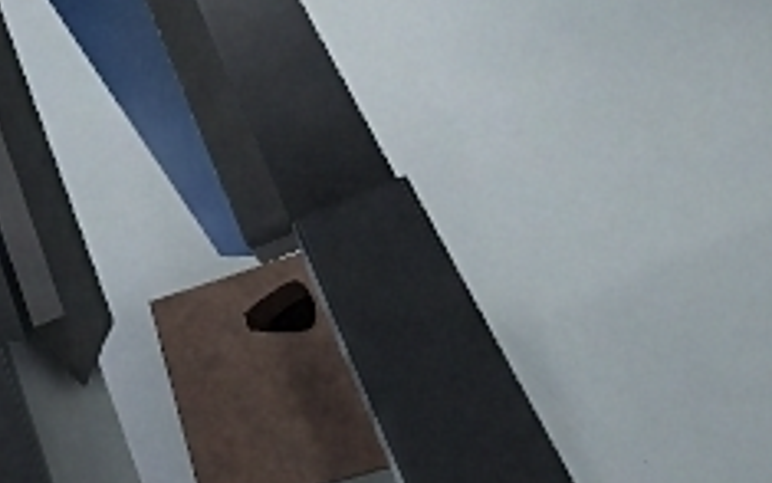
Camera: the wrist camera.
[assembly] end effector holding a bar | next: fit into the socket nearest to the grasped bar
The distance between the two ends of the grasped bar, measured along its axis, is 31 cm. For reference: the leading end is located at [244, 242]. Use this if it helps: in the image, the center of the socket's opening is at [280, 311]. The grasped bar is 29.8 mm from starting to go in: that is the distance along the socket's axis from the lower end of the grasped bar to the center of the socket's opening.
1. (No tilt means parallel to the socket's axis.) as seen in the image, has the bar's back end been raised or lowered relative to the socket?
it's been raised.
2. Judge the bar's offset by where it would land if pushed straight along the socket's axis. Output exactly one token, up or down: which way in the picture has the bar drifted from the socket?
up
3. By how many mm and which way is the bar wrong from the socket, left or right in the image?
2.0 mm left
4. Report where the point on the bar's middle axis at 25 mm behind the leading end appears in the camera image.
[229, 215]
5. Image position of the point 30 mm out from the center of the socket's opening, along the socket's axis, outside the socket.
[255, 298]
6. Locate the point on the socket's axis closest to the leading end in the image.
[255, 299]
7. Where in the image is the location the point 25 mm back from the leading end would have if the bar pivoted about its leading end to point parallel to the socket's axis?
[219, 224]
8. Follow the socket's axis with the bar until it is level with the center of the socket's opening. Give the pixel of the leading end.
[269, 260]
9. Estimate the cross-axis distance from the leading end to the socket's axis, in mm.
12.9
